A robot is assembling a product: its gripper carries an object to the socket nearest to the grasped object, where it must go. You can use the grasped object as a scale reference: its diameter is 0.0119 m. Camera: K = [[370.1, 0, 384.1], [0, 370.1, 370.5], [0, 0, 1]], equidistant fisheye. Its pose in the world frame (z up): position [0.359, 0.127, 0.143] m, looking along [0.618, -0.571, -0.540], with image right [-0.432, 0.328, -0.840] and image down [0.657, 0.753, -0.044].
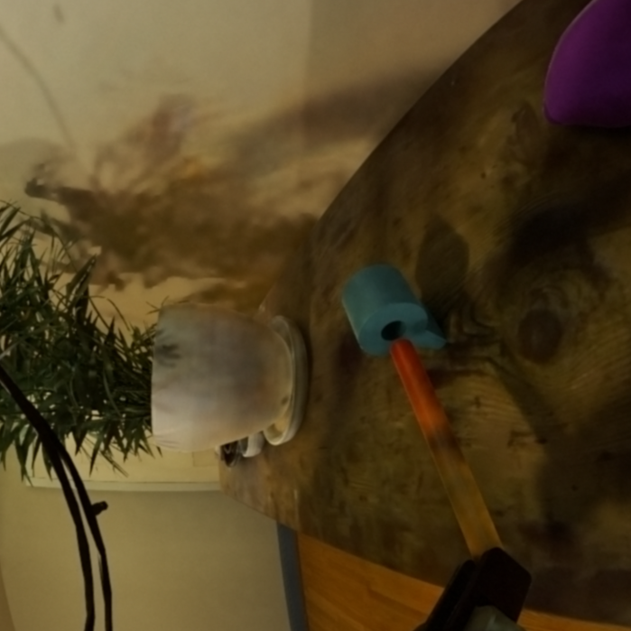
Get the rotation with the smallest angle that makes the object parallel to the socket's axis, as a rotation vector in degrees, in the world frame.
[-3, 0, 1]
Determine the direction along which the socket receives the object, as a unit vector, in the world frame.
[0.00, -1.00, 0.00]
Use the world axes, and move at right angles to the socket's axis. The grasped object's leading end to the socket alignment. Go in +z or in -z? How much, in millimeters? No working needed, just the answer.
2.1 mm +z
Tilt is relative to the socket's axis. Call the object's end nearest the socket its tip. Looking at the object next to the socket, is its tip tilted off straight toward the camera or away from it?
Its tip is tilted off away from the camera.
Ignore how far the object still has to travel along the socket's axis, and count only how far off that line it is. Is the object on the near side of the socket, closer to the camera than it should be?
No
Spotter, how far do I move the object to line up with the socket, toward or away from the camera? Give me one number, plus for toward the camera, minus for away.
+3.2 mm
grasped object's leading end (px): (400, 344)
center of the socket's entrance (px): (393, 330)
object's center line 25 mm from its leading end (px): (416, 382)
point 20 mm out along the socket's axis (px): (408, 359)
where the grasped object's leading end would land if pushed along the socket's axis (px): (395, 334)
